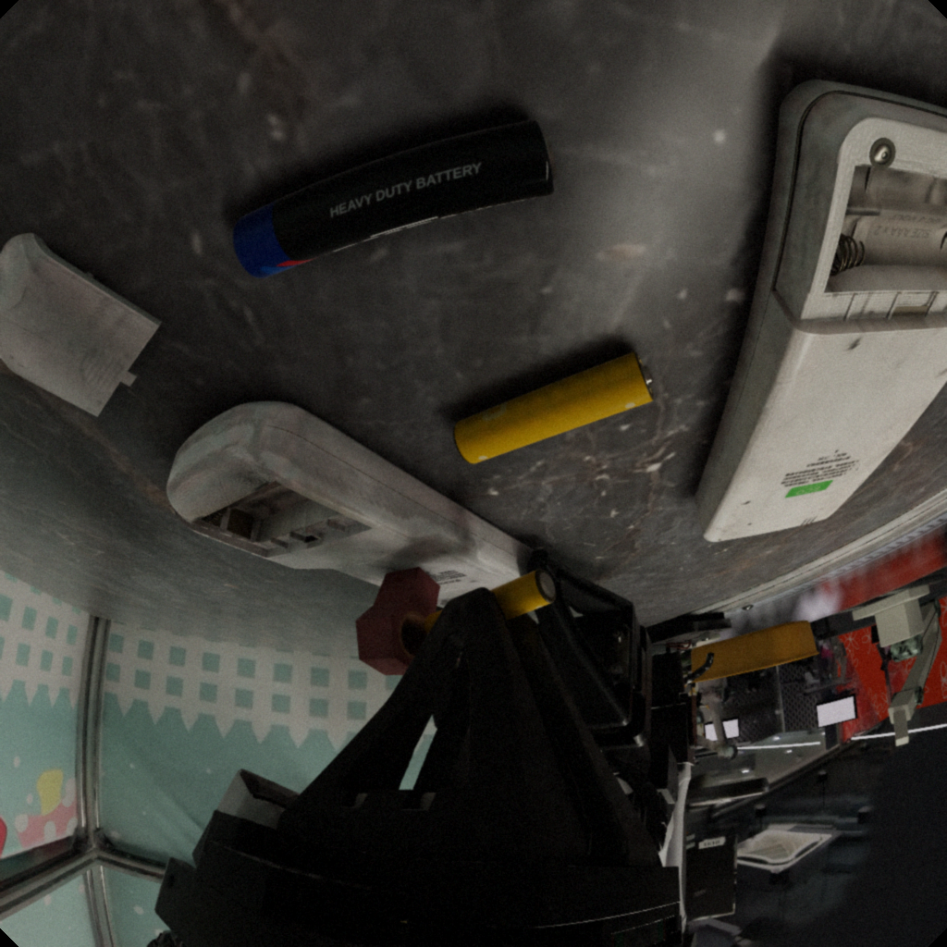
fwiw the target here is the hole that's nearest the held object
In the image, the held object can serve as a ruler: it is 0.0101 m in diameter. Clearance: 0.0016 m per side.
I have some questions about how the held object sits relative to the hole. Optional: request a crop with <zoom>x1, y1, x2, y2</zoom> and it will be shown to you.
<zoom>360, 510, 560, 710</zoom>
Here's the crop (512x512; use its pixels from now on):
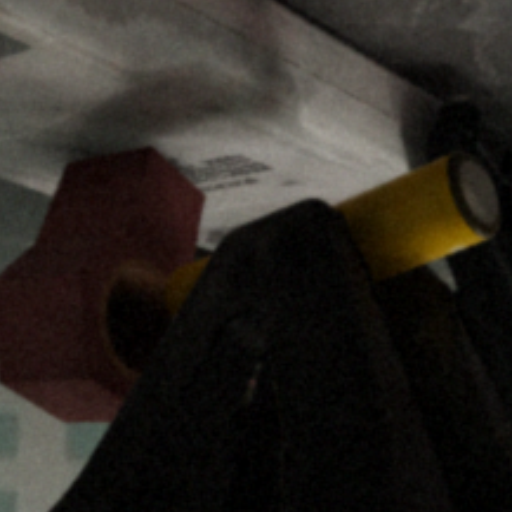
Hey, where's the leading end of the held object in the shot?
[185, 308]
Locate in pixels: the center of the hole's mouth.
[141, 321]
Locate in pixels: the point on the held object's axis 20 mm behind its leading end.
[310, 260]
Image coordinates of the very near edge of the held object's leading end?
[158, 311]
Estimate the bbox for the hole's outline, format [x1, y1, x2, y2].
[106, 268, 174, 374]
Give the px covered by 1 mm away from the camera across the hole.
5.1
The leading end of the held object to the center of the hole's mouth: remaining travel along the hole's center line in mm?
3 mm
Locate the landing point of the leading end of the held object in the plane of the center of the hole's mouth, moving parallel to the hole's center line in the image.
[165, 310]
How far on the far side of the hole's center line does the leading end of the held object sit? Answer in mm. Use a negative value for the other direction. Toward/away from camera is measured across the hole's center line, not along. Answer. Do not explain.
+5
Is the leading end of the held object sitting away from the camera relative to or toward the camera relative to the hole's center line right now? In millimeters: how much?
5 mm away
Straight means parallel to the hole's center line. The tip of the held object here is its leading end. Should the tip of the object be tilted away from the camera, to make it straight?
No
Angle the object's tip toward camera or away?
toward
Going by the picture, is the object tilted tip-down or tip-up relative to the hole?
tip-down
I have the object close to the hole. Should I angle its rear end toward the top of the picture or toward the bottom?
Bottom
